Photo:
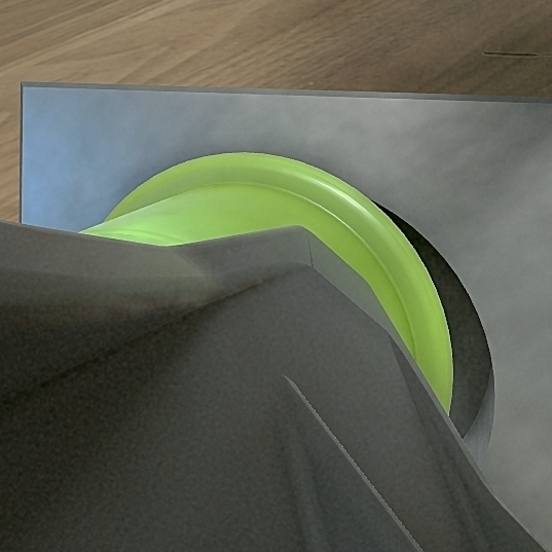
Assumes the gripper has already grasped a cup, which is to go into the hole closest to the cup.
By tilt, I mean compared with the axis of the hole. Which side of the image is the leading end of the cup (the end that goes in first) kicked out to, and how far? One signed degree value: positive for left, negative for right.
-5°
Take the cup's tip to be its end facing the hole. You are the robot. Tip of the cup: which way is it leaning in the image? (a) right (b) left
a
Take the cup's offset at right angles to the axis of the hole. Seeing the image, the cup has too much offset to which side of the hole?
The left
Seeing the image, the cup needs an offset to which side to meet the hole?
The right
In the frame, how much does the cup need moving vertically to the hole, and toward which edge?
4.1 mm, toward the bottom edge
